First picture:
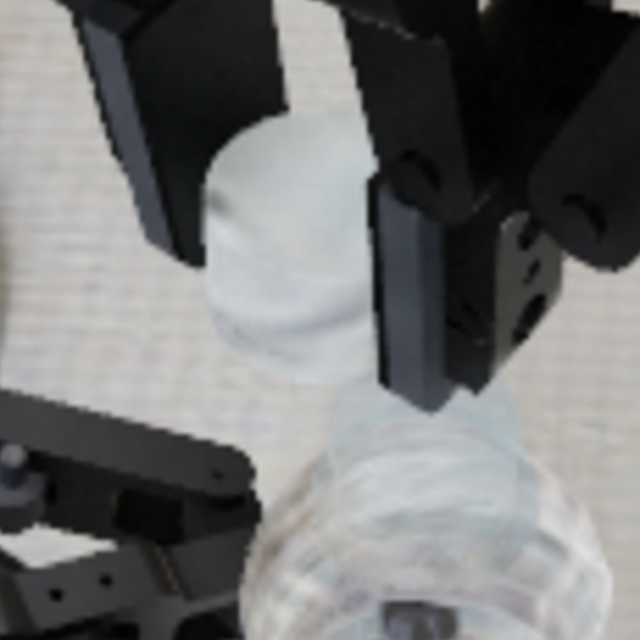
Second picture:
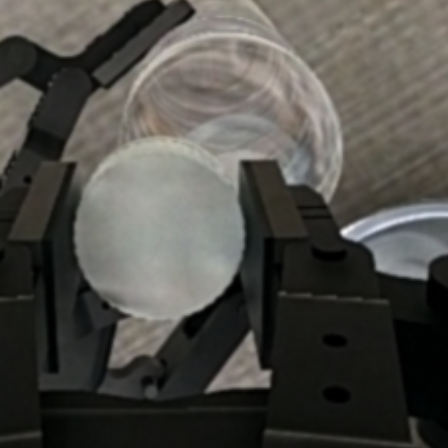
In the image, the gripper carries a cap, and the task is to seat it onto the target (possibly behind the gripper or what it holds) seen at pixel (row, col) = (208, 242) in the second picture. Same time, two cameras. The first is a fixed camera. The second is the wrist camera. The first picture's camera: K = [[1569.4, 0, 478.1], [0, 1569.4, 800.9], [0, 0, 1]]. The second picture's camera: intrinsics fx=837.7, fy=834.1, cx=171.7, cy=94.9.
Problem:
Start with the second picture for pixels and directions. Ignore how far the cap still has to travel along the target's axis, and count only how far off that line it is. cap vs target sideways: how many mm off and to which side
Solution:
16.2 mm, left

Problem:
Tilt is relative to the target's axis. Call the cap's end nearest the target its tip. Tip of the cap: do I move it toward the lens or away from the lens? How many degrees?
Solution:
Toward the lens, 8°

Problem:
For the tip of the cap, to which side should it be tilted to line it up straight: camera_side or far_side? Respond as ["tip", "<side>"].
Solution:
["tip", "camera_side"]

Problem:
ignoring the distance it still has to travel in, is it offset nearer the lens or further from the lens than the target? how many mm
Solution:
nearer the lens, 3.4 mm

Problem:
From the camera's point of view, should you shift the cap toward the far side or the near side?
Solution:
The far side

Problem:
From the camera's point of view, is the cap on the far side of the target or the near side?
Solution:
The near side
